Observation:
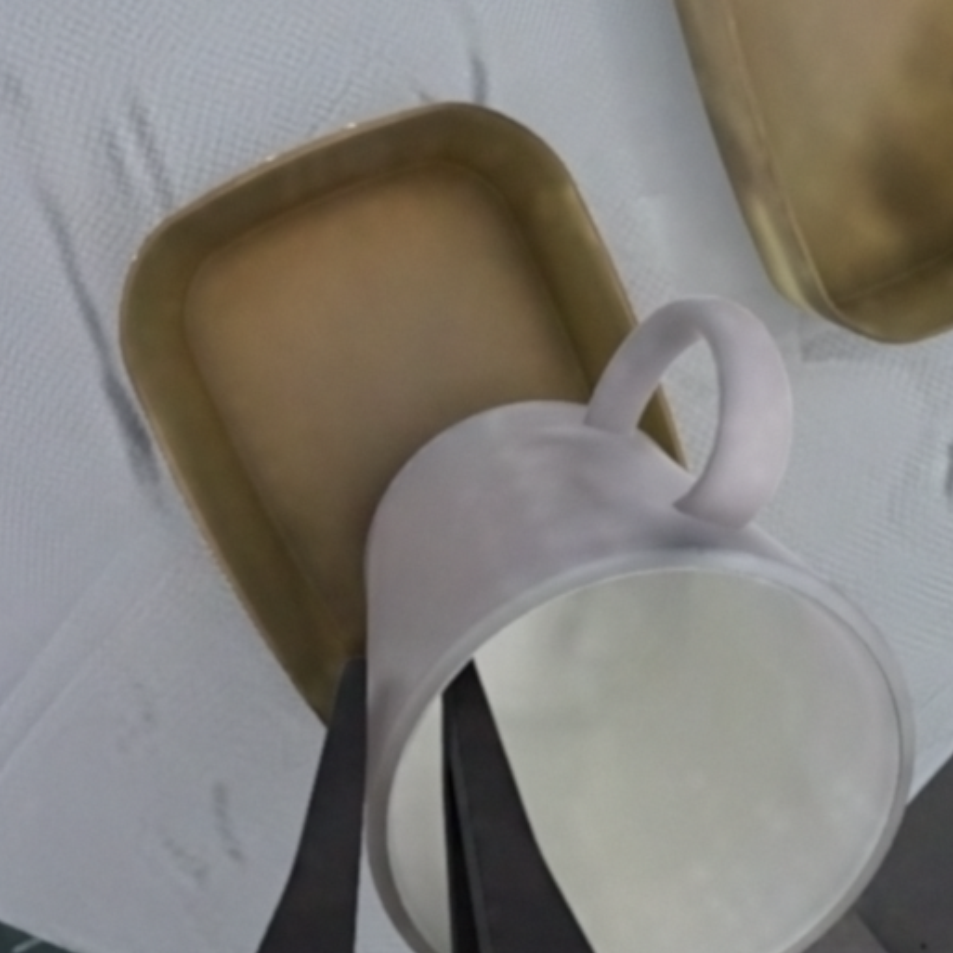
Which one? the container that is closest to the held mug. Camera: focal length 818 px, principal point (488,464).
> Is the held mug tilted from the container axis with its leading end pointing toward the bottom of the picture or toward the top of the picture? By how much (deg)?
up, 2°
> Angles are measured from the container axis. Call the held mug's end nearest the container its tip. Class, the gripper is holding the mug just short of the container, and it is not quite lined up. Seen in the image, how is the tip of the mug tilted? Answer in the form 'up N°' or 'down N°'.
up 2°
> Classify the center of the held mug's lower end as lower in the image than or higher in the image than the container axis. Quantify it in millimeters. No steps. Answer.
lower, 20.2 mm
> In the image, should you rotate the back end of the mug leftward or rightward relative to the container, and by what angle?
Rightward, 3°
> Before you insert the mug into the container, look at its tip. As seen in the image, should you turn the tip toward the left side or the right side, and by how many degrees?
The left side, 3 degrees
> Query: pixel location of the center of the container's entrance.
(451,483)
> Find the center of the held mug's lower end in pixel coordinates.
(535,565)
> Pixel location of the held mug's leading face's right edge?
(696,556)
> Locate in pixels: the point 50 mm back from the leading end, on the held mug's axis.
(586,670)
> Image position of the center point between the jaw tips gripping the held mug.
(405,663)
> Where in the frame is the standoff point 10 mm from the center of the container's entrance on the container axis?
(457,494)
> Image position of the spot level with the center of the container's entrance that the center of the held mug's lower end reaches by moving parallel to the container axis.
(526,552)
